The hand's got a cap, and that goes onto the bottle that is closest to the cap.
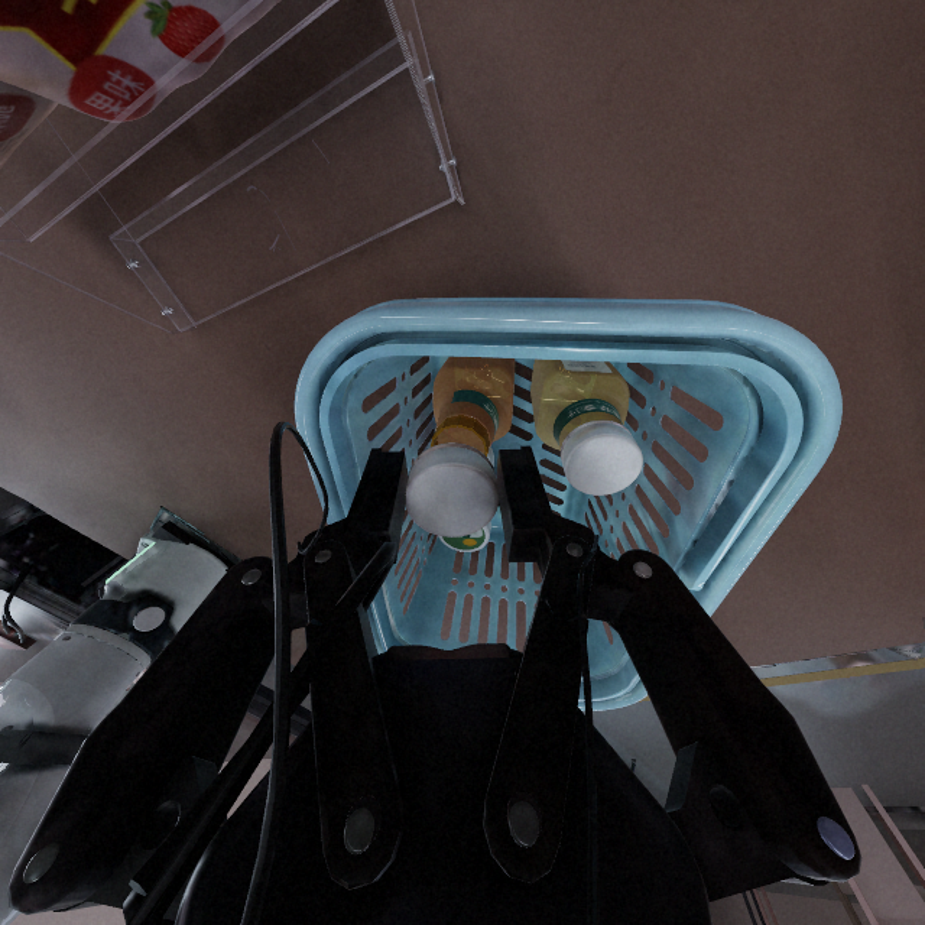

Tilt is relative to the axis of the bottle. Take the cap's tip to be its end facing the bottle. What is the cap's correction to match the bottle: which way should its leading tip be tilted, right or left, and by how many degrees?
Right, 8.8 degrees
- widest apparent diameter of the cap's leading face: 86 px
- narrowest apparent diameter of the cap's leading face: 71 px
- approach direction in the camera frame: [0.15, -0.54, 0.83]
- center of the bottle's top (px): (458, 451)
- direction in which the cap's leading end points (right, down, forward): [-0.02, -0.52, 0.86]
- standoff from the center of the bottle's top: 35.7 mm
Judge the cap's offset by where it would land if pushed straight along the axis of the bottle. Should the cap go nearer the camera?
No
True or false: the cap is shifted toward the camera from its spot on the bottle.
True
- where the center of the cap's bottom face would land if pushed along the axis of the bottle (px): (463, 442)
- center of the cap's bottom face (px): (452, 480)
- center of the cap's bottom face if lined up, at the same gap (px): (446, 490)
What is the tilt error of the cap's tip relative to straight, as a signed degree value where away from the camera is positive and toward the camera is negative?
+4.1°
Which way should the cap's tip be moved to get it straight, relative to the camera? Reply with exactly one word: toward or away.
toward
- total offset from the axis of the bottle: 6.6 mm
